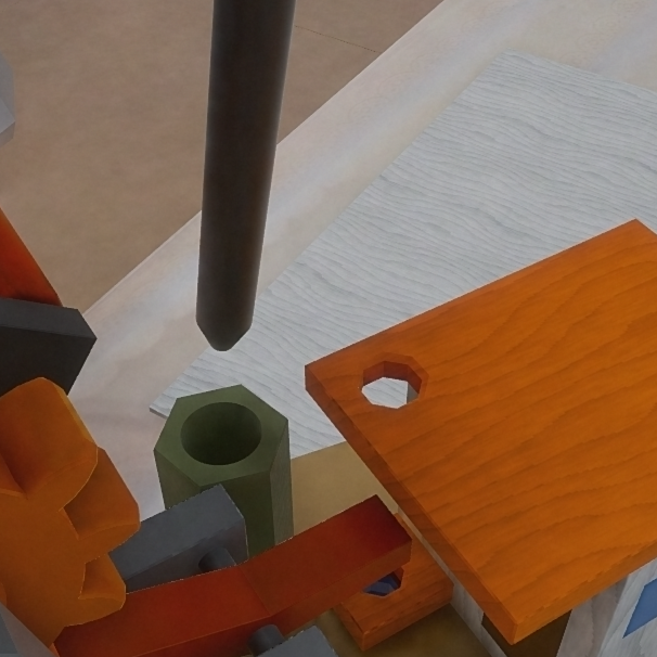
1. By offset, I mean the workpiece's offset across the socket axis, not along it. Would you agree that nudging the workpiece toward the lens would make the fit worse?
No
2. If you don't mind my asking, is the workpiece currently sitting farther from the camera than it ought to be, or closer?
farther
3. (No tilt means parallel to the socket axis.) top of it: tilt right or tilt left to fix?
left
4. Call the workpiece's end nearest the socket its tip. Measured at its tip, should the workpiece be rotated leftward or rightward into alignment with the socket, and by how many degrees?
Rightward, 7°
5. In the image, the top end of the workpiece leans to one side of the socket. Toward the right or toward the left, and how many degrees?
Toward the right, 7°
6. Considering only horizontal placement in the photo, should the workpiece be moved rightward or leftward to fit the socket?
It should be moved leftward.
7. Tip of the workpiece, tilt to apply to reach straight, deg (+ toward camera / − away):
11°
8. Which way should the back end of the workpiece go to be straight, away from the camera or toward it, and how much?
Away from the camera, 11 degrees.
